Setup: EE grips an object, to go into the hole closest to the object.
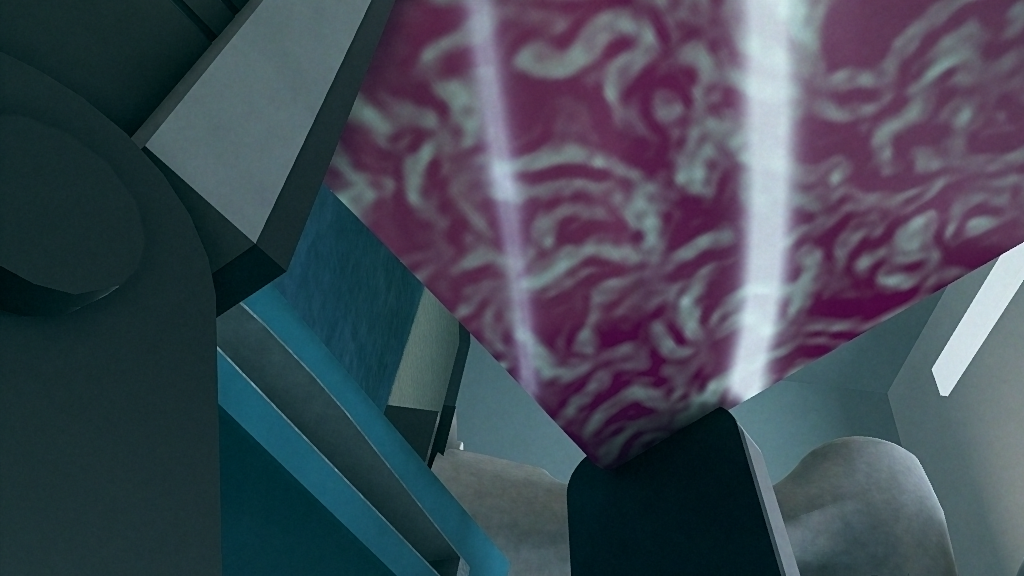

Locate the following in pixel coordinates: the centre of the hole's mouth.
[310, 406]

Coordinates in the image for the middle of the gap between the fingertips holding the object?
[502, 298]

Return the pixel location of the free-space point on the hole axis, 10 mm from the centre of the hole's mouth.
[395, 388]

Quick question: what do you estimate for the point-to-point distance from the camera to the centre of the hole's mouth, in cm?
7.8 cm

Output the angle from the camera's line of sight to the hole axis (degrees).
51

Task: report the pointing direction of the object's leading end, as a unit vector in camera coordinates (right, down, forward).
[-0.81, 0.53, 0.25]

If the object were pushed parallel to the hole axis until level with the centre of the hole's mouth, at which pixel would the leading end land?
[344, 353]

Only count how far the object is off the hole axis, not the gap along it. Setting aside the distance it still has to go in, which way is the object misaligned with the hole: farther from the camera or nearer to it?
Farther

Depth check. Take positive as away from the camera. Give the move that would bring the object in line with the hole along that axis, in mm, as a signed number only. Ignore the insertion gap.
-7.3

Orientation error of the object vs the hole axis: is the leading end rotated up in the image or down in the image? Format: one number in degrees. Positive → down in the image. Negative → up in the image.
+18

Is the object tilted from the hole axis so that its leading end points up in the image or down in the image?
Down

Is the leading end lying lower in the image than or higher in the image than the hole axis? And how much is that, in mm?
4.5 mm higher

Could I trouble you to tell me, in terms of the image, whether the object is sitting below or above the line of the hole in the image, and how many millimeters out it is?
Above, 4.5 mm

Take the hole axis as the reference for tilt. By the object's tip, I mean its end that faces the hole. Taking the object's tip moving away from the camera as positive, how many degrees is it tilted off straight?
-7°

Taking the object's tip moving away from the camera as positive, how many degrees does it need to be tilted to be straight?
7°
